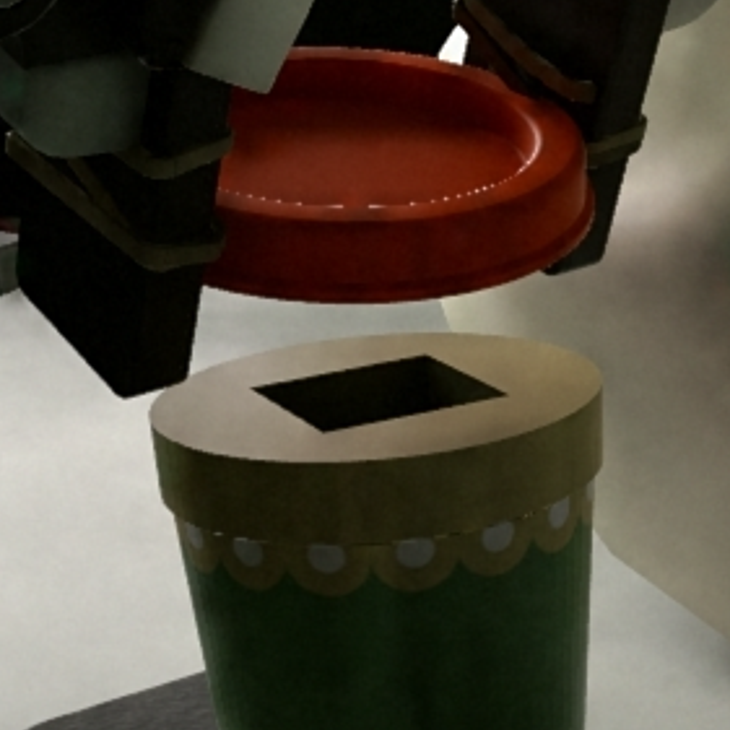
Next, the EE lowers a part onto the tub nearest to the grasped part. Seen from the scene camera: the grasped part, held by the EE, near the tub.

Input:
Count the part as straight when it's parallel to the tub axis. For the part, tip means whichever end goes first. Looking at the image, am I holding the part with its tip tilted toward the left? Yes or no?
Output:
Yes

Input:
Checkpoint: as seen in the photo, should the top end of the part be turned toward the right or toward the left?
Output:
left

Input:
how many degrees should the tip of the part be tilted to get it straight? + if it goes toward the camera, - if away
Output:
+11°

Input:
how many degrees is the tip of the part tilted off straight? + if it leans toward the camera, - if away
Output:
-11°

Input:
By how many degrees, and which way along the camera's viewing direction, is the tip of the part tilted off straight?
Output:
11° away from the camera

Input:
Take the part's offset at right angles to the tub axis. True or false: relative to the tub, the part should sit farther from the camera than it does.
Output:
False

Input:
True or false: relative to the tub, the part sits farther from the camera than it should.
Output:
True

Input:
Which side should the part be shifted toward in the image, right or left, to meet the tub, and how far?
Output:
Right, 1.9 mm

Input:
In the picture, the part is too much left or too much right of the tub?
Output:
Too much left

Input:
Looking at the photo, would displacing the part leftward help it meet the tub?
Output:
No
